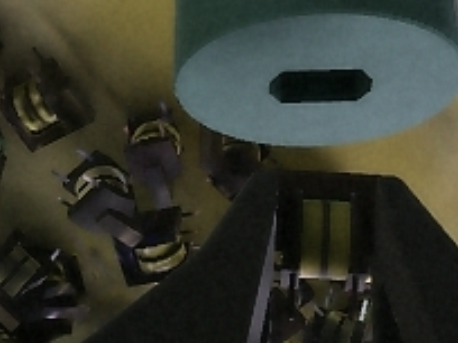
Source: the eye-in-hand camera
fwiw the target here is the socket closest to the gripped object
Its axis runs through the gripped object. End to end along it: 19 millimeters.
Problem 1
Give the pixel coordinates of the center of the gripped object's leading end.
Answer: [326, 175]
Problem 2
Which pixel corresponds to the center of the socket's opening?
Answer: [320, 86]
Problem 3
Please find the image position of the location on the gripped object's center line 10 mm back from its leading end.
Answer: [324, 247]
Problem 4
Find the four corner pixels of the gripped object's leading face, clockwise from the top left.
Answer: [273, 168], [381, 174], [379, 182], [272, 176]
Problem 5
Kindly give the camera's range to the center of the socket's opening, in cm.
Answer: 18.8 cm
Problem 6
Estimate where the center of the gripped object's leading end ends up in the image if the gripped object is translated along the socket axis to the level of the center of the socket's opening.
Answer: [319, 70]
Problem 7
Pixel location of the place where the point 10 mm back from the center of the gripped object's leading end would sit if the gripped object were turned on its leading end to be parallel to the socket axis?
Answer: [330, 246]
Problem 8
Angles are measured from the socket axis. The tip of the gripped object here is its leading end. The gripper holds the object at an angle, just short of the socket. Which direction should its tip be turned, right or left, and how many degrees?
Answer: Left, 5 degrees
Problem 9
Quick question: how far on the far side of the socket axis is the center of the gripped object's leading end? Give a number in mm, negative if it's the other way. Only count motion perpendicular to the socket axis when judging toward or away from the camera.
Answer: -5
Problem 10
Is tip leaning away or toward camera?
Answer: toward
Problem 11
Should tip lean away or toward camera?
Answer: away
